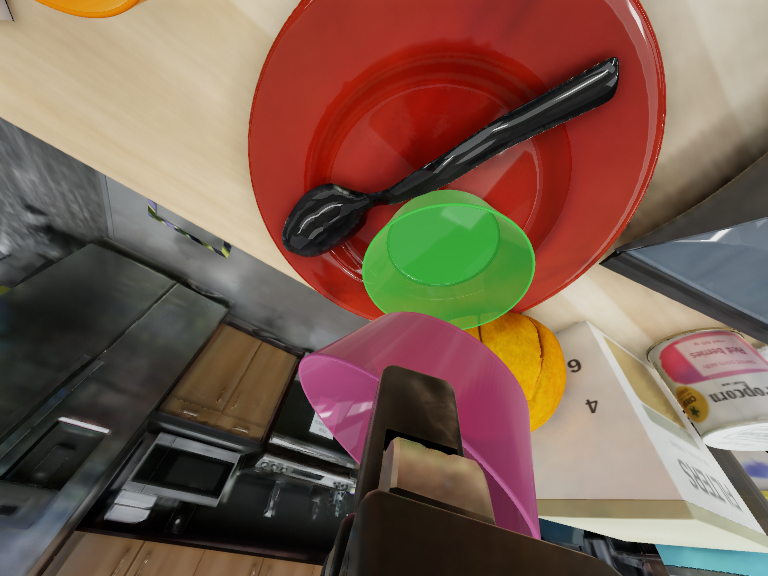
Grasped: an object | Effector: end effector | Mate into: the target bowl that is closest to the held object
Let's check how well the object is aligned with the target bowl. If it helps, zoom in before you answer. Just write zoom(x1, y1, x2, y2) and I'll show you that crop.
zoom(290, 130, 630, 470)
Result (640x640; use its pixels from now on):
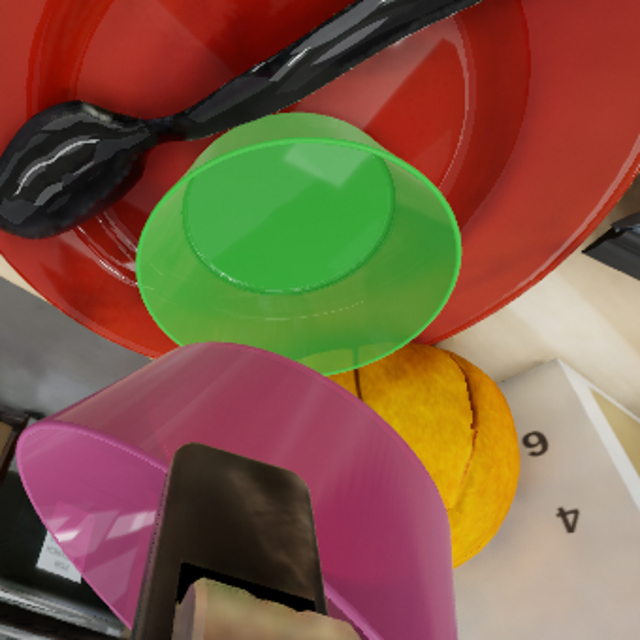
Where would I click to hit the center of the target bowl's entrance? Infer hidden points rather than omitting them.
(287, 285)
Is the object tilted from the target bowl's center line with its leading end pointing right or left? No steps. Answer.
Right
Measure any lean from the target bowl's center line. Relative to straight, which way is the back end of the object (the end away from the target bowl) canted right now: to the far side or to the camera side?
Camera side
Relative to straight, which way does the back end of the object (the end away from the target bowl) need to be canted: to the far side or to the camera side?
Far side
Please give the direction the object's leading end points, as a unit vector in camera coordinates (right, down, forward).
[0.57, -0.51, 0.64]
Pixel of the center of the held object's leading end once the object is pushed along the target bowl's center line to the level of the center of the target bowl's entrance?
(271, 310)
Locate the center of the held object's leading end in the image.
(274, 465)
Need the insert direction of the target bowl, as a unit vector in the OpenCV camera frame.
[0.13, -0.70, 0.70]
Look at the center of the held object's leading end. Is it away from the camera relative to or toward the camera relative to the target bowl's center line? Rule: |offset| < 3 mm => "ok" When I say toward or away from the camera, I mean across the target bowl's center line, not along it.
Away
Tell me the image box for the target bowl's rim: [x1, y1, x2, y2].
[142, 143, 454, 374]
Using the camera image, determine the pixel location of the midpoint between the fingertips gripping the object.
(235, 481)
